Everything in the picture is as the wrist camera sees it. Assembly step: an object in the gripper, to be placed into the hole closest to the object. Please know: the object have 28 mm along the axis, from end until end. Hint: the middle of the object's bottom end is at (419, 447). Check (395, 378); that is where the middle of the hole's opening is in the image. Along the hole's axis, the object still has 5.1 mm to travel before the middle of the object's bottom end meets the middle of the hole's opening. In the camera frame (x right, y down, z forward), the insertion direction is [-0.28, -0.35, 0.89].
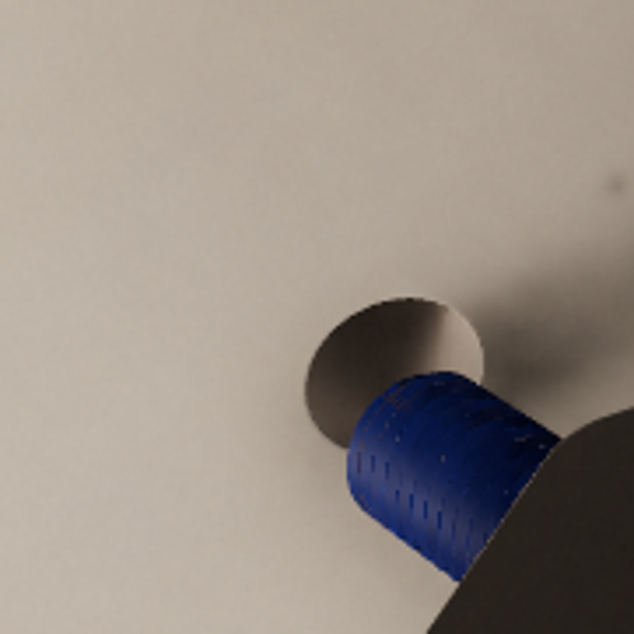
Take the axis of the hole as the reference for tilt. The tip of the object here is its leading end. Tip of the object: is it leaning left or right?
Left.
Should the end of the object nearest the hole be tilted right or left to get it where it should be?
right
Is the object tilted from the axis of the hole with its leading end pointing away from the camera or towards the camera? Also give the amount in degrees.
Away, 5°
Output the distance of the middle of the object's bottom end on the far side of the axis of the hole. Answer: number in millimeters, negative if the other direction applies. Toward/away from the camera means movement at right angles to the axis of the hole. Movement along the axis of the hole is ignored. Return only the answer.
0.5
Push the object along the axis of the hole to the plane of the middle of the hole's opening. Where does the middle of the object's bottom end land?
(393, 389)
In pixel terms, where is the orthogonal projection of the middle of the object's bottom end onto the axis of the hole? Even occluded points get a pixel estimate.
(420, 436)
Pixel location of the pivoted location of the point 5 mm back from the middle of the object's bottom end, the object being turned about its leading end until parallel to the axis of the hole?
(445, 506)
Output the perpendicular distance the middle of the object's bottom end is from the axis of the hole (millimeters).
0.6 mm
